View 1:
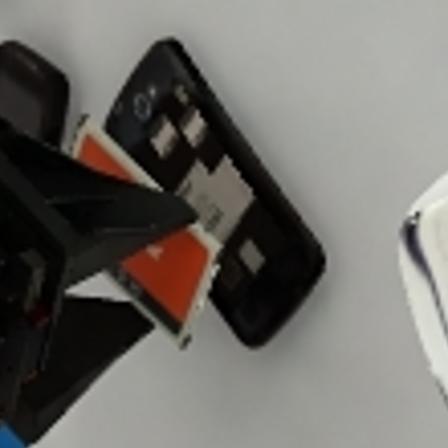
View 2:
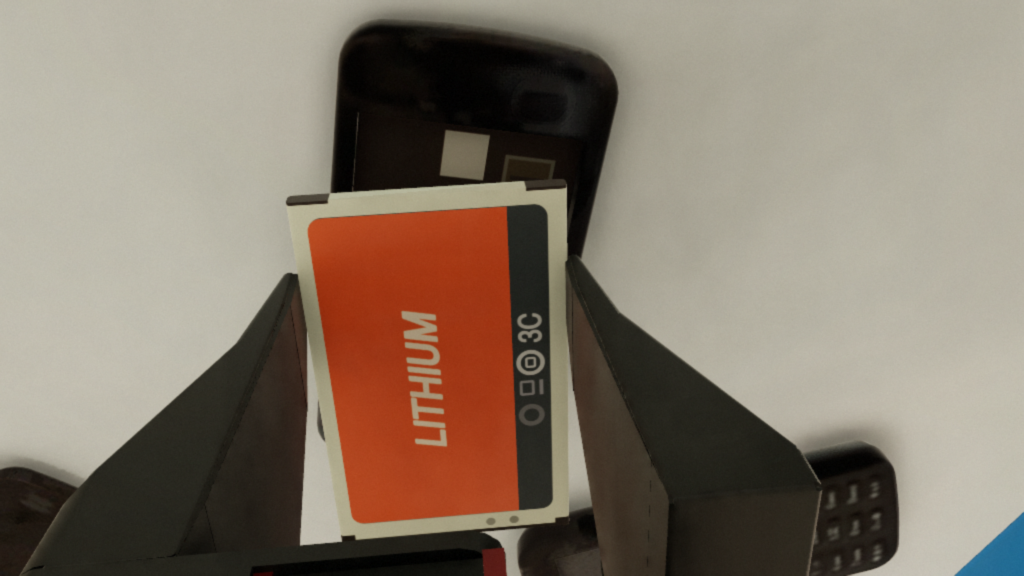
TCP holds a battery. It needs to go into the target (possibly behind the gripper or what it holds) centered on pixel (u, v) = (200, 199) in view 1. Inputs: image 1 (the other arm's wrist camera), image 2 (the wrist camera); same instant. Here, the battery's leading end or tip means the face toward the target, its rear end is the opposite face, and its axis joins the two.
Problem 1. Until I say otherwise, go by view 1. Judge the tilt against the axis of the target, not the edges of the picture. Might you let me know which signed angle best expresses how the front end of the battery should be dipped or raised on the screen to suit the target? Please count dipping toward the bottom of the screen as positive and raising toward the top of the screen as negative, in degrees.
+4°

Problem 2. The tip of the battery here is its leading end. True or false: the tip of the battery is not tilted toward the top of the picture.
False

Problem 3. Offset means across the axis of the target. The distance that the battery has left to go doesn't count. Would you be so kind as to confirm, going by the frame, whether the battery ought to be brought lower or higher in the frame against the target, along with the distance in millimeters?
Higher, 1.1 mm

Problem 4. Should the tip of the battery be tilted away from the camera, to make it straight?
No

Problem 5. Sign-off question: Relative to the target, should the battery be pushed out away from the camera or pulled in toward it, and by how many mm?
Out away from the camera, 4.3 mm

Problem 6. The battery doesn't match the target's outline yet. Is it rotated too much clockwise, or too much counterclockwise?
It's rotated too much counterclockwise.

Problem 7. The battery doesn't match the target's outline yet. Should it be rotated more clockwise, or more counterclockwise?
It should be rotated more clockwise.

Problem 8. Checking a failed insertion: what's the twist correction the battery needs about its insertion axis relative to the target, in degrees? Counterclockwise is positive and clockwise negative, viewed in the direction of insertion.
-11°
